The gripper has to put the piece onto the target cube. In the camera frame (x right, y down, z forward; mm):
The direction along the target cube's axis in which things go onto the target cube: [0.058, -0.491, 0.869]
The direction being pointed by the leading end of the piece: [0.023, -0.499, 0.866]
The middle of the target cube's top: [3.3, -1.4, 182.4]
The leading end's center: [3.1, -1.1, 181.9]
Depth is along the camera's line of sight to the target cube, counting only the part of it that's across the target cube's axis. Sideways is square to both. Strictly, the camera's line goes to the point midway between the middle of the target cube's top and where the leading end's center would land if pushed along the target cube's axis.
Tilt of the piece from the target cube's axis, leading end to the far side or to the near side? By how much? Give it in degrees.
0°

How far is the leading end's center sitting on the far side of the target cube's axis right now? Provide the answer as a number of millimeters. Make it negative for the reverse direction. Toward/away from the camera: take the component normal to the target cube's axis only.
0.0

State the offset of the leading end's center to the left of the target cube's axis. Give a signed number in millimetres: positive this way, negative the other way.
0.1

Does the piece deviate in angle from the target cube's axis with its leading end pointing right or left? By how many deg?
Left, 2°
